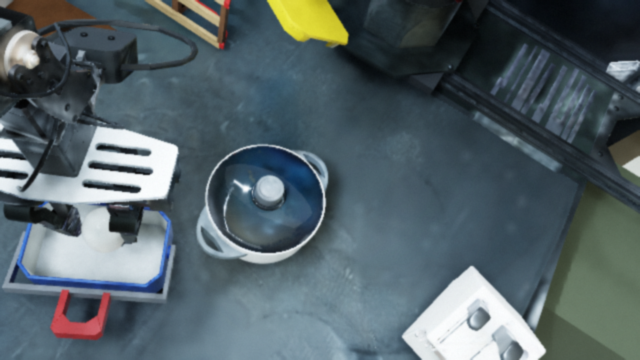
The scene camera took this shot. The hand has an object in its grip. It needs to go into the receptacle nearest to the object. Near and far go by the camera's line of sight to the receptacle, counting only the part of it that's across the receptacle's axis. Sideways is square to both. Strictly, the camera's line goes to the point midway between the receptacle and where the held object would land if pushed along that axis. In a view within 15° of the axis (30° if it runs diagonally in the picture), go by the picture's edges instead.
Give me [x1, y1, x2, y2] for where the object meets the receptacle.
[0, 40, 320, 360]
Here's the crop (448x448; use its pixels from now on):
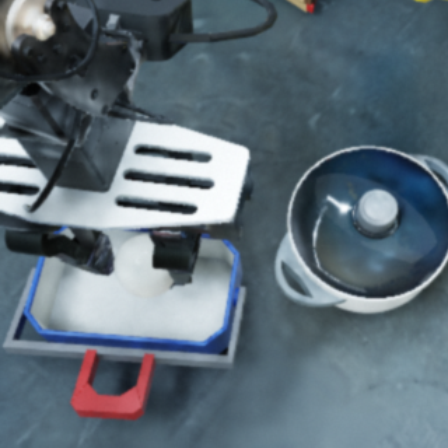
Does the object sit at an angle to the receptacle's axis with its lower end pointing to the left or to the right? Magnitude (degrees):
right, 6 degrees
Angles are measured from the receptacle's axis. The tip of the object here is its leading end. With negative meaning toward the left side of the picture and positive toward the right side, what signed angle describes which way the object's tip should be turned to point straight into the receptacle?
-6°
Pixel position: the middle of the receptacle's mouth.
(136, 281)
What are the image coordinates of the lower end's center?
(150, 269)
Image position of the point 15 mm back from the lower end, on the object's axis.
(143, 261)
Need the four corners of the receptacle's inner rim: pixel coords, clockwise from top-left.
(53, 221), (237, 240), (220, 343), (23, 328)
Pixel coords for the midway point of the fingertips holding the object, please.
(148, 272)
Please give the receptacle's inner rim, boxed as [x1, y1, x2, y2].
[23, 221, 237, 343]
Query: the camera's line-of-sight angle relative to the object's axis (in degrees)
25 degrees
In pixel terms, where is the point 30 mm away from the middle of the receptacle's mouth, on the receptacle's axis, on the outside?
(127, 266)
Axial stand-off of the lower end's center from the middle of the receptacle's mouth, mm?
Unclear at this size: about 0 to 52 mm. A closer look would settle it.
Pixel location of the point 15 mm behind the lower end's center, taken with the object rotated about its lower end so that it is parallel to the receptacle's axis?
(146, 261)
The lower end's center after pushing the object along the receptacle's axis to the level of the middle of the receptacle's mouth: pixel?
(154, 275)
